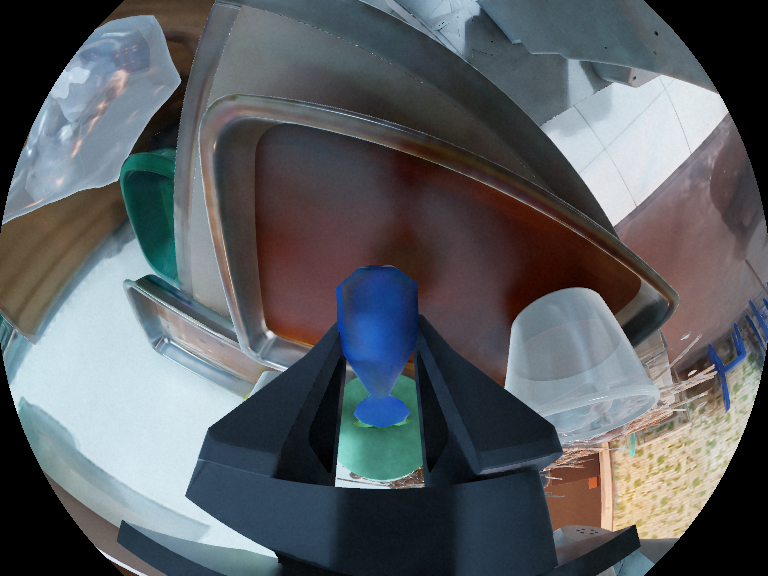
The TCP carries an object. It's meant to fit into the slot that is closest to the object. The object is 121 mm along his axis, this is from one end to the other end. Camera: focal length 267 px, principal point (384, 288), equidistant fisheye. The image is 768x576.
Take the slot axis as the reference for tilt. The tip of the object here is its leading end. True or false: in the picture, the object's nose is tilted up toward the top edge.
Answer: False
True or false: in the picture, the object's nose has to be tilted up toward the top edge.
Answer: True
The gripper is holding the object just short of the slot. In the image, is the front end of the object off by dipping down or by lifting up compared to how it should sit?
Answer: down
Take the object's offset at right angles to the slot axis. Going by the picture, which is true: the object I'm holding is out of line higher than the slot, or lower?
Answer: lower
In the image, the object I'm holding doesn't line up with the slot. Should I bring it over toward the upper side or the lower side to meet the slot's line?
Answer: upper
